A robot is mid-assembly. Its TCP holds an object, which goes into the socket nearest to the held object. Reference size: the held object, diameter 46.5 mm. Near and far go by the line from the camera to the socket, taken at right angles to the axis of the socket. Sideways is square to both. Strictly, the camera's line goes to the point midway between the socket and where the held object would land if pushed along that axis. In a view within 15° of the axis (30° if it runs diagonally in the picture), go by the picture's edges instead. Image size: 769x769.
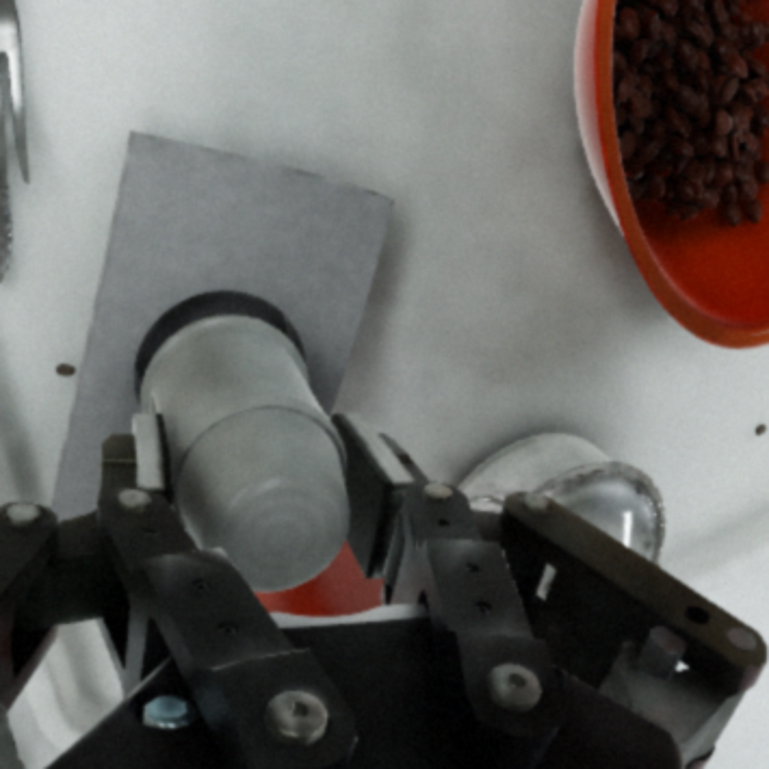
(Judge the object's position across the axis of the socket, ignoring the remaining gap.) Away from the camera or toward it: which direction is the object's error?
Away from the camera.

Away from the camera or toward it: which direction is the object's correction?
Toward the camera.

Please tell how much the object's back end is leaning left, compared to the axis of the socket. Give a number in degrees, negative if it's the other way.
-1.5

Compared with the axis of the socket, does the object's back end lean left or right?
Right

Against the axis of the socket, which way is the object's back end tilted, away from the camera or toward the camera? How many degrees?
Toward, 0.2°
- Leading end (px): (225, 395)
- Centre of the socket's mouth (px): (221, 376)
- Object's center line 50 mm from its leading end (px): (259, 484)
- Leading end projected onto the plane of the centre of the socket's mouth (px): (223, 391)
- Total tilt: 1.6°
